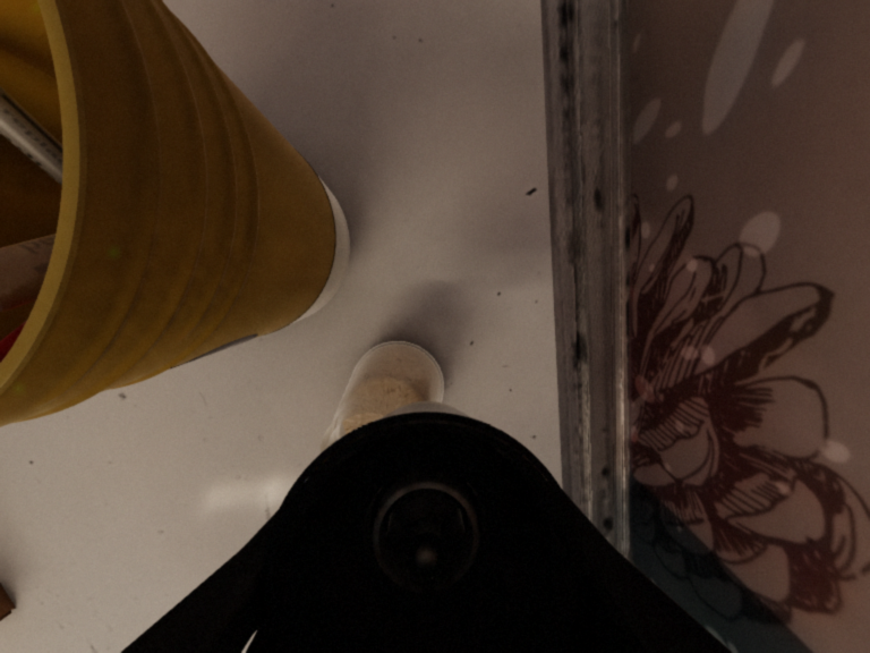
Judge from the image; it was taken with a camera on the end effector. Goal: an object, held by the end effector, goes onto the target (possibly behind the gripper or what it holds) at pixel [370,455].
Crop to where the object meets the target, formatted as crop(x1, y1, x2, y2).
crop(200, 283, 570, 653)
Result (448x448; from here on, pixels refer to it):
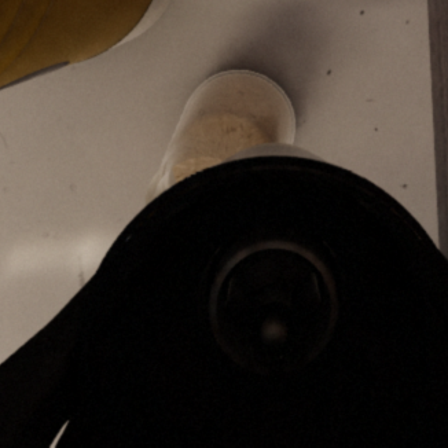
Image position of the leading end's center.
(273, 218)
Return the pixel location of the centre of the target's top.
(206, 208)
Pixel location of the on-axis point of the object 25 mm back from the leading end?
(273, 261)
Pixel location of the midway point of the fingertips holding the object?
(276, 235)
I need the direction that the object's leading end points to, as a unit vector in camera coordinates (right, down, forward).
[-0.03, 0.06, 1.00]
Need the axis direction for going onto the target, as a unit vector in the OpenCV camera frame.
[0.00, -0.13, 0.99]
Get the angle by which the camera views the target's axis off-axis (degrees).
33
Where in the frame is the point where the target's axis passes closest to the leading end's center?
(202, 217)
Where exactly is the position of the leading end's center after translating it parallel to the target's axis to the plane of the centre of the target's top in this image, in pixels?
(274, 209)
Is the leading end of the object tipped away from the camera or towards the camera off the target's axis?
Away
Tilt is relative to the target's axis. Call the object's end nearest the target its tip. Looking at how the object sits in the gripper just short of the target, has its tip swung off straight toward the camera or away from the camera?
Its tip has swung 11° away from the camera.
